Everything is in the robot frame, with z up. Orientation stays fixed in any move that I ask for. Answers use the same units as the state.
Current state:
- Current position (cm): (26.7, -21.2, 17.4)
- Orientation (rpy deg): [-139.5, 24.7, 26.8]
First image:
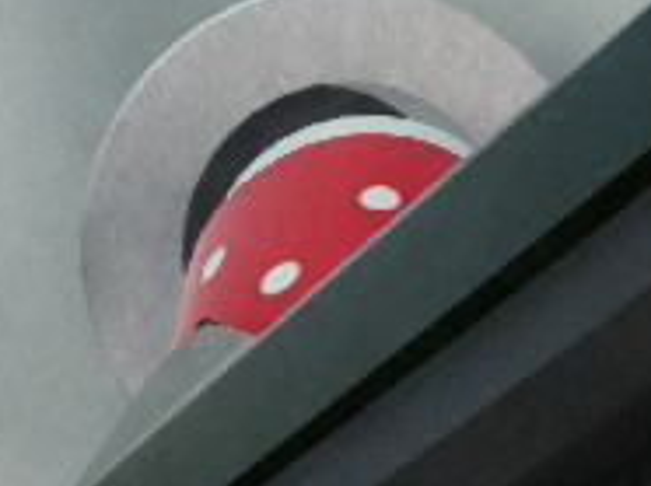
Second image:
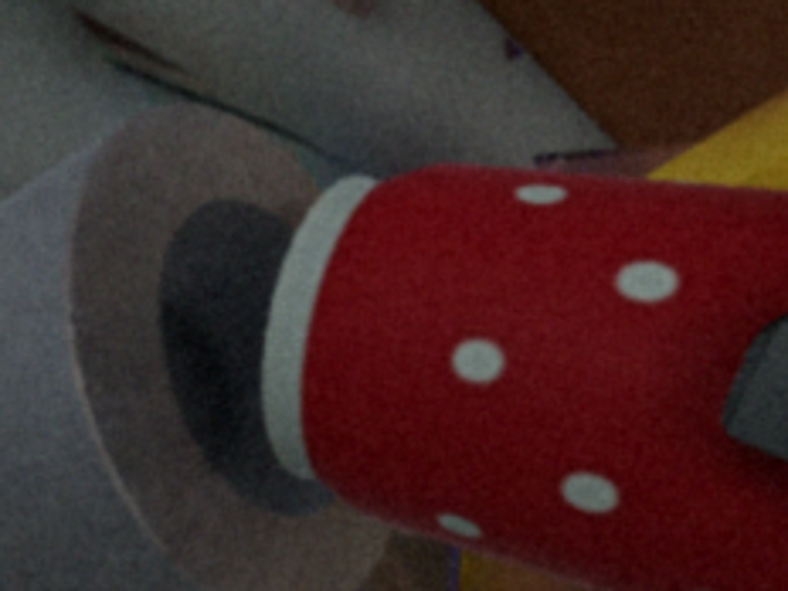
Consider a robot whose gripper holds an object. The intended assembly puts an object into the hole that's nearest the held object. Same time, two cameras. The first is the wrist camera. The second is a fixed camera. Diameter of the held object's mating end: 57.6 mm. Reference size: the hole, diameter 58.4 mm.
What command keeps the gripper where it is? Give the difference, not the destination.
(0.0, 0.0, 0.0)
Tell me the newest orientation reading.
[-139.5, 24.7, 26.8]
